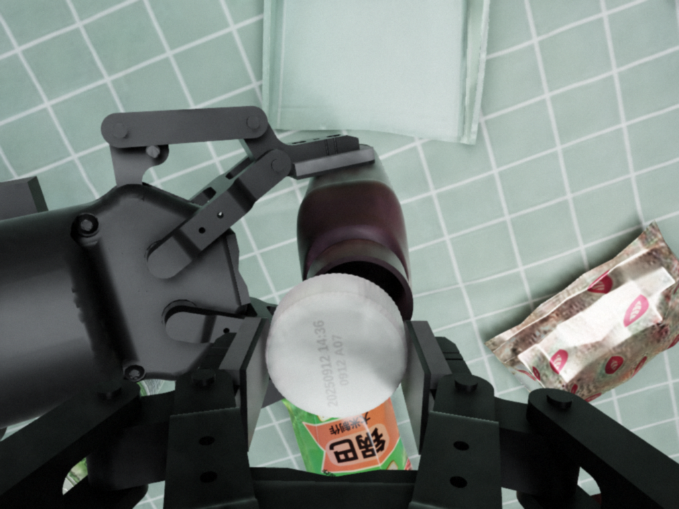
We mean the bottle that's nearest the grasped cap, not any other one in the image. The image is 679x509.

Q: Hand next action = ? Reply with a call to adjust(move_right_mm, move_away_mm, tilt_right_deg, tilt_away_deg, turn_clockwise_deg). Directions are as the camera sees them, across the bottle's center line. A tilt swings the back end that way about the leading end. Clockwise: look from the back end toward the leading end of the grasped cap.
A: adjust(6.8, -7.2, 1, -2, 0)
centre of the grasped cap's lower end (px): (337, 333)
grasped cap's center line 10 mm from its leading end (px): (336, 350)
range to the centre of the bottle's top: 16.0 cm
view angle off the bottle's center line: 25 degrees
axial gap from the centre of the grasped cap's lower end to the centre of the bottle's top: 3.4 mm
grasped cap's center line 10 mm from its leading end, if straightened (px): (337, 349)
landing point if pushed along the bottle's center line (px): (337, 328)
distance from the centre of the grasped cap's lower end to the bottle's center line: 9.9 mm
